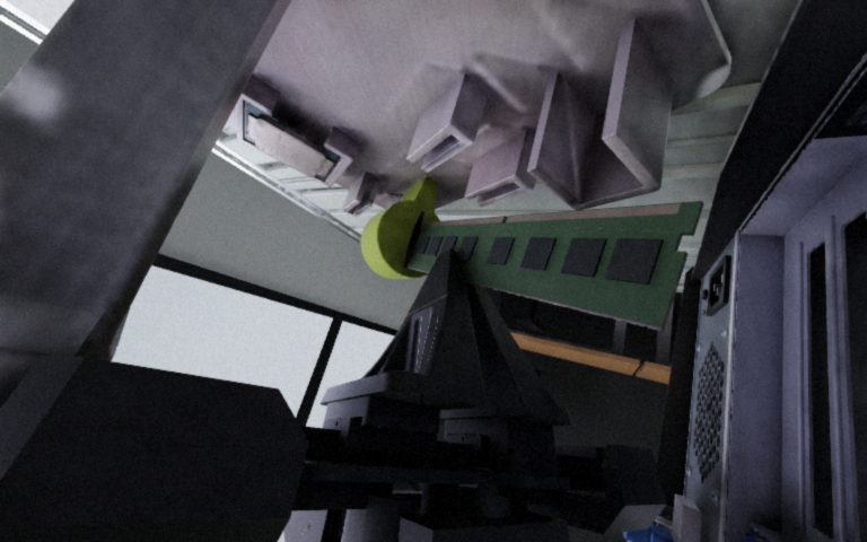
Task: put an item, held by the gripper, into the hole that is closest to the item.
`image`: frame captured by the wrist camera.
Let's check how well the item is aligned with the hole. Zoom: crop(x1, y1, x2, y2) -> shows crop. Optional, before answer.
crop(360, 130, 560, 330)
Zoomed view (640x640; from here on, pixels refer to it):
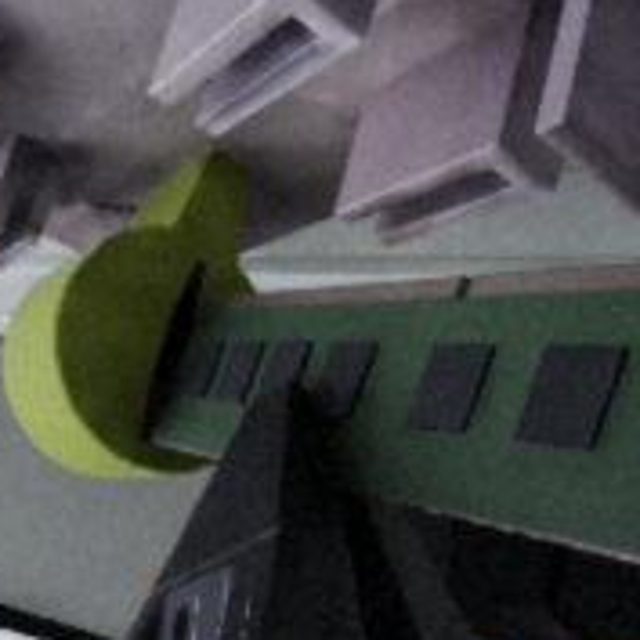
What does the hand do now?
Swing the item's tail end 8° up in the image and 6° farther from the camera, pivoting on its leading end. Move the item 4 mm up in the image and 2 mm farther from the camera. Then push it straight in.
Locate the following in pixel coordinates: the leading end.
(181, 369)
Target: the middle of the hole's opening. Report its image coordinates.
(173, 349)
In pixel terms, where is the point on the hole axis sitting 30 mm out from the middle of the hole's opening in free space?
(258, 324)
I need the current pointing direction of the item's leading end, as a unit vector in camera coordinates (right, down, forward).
[-0.48, -0.11, 0.87]
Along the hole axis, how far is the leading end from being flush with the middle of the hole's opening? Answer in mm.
5 mm
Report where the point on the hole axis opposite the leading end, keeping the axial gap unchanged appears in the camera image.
(185, 345)
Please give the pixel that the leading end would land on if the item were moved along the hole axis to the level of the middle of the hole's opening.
(169, 372)
